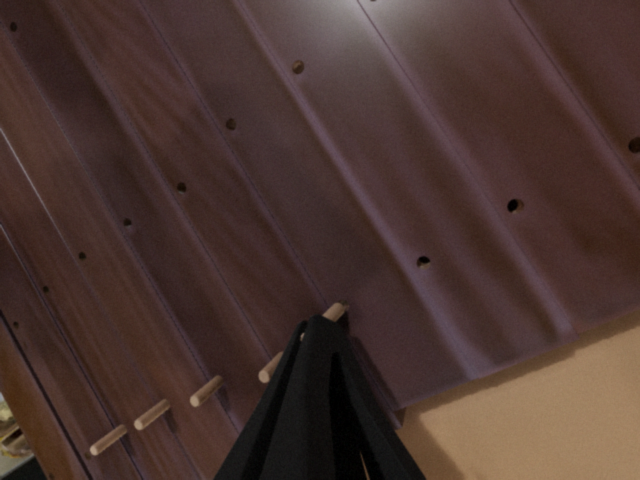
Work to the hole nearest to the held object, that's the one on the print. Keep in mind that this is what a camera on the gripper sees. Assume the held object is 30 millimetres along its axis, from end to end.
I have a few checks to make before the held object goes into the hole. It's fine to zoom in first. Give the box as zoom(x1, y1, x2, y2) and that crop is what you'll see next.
zoom(290, 240, 390, 340)
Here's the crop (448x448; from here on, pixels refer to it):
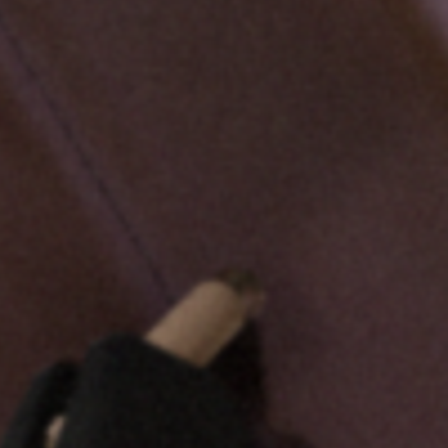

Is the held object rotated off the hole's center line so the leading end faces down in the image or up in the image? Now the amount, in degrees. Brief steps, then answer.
Leading end at (220, 305)
10 mm back along its center line: (177, 349)
If it were straight, that would be at (190, 340)
The difference has a component of 11.1 px down in the image
At about 10.54 px/mm, that's 11.1 / 10.54 = 1.1 mm
Its back end leans asin(1.1 / 10) = 6° that way, so its leading end points up in the image
=> 6° up

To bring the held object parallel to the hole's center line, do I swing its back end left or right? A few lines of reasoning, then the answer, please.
Leading end at (220, 305)
10 mm back along its center line: (177, 349)
If it were straight, that would be at (190, 340)
The difference has a component of 13.6 px left
At about 10.57 px/mm, that's 13.6 / 10.57 = 1.3 mm
Its back end leans asin(1.3 / 10) = 7° that way, so its leading end points right
=> Right

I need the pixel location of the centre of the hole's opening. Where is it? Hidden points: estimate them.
(237, 293)

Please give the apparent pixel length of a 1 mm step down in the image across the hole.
9.9

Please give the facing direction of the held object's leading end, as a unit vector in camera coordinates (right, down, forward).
[0.44, -0.23, 0.87]

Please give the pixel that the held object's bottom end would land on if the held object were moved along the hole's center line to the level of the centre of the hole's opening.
(224, 300)

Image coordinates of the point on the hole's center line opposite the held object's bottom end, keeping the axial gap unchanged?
(233, 298)

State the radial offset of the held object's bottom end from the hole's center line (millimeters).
1.6
